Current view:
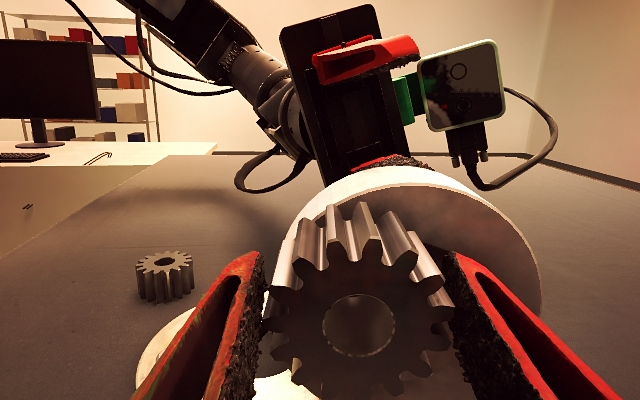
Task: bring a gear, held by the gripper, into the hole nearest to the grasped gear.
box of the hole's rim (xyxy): [325, 242, 483, 380]
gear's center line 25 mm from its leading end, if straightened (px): (358, 325)
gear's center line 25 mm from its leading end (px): (358, 325)
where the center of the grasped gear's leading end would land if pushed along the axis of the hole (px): (349, 267)
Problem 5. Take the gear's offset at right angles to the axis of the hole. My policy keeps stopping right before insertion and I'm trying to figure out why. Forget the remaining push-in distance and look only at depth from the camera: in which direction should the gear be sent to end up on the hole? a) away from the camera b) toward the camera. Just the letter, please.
a
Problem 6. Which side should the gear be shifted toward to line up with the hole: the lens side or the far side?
the far side
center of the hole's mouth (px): (404, 315)
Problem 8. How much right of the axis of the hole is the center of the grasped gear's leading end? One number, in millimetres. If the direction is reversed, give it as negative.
-12.1
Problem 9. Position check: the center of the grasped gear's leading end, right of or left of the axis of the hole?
left
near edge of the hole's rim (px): (387, 244)
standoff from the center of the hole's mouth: 3.4 mm
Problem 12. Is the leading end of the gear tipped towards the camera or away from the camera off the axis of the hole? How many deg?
towards, 0.1°
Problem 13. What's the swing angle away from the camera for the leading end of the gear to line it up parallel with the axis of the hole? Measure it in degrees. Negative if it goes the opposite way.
0.1
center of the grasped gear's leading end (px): (350, 272)
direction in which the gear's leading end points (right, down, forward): [0.01, -0.28, 0.96]
